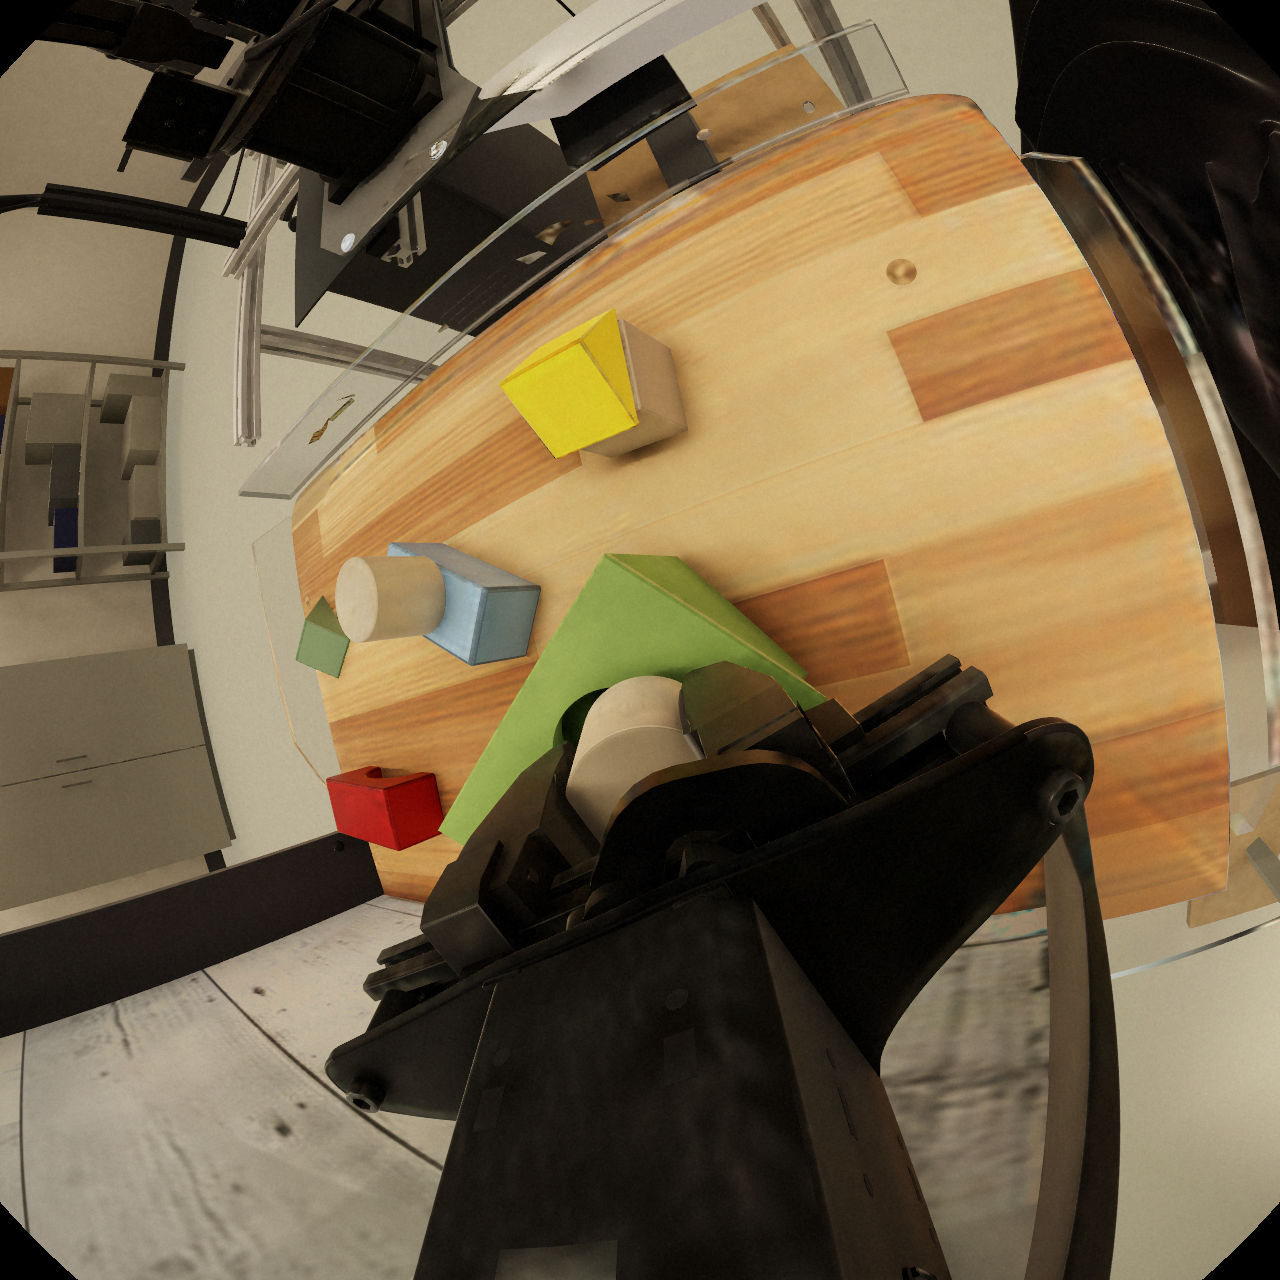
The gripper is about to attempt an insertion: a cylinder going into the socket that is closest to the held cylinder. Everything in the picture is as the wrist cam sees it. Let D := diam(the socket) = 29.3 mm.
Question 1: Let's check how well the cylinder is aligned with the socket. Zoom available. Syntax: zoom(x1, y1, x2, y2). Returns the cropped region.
zoom(470, 530, 850, 910)
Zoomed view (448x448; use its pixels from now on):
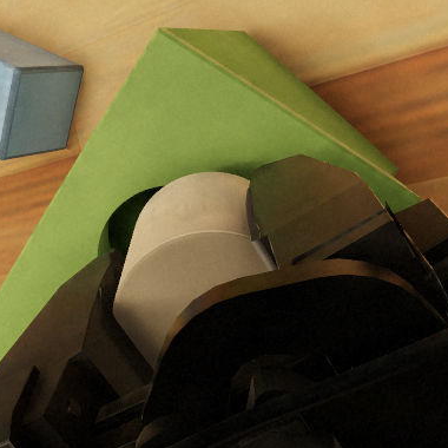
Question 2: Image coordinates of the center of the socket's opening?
(173, 259)
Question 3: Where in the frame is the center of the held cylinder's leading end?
(211, 246)
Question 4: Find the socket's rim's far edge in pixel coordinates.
(173, 328)
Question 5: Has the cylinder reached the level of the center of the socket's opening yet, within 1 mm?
no
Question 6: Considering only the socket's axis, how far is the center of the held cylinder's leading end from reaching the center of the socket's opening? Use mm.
7.6 mm
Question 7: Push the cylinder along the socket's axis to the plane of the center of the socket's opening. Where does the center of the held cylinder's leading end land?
(210, 234)
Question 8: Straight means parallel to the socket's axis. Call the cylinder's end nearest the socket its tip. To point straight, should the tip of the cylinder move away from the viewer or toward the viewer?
away
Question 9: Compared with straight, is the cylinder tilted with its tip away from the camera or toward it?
It's tilted with its tip toward the camera.
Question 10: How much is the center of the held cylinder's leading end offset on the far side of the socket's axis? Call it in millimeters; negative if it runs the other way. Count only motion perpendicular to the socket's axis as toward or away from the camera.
-5.1
